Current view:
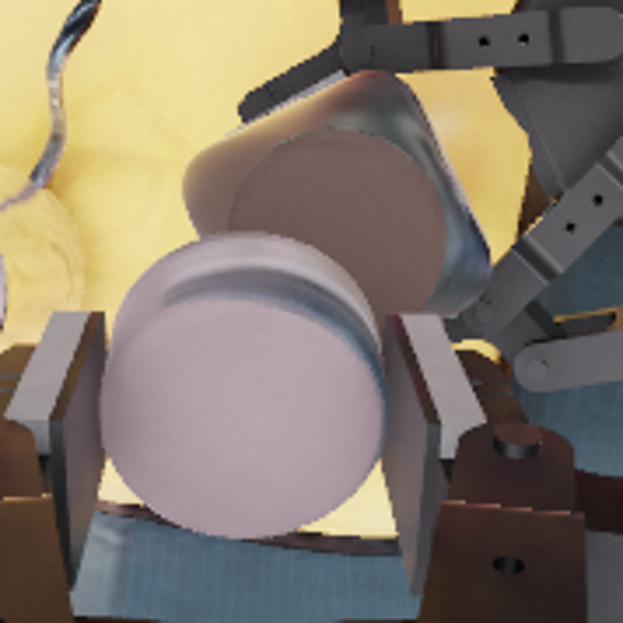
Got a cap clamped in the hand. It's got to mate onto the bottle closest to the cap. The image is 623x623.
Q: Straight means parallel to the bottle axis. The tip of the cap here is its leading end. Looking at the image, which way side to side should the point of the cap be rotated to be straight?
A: Right
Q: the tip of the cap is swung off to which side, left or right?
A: left
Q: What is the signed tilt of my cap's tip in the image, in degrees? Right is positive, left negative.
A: -4.8°
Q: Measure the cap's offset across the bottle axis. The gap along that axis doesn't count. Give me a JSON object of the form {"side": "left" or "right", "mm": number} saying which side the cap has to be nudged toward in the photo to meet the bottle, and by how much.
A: {"side": "right", "mm": 13.1}
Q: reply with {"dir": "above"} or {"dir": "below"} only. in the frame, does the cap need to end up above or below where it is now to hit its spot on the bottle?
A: {"dir": "above"}
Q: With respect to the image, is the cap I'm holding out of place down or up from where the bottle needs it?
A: down
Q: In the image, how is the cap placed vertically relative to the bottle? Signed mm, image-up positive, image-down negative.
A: -15.7 mm
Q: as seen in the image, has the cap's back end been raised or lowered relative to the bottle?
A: it's been lowered.
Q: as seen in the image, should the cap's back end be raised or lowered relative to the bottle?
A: it should be raised.
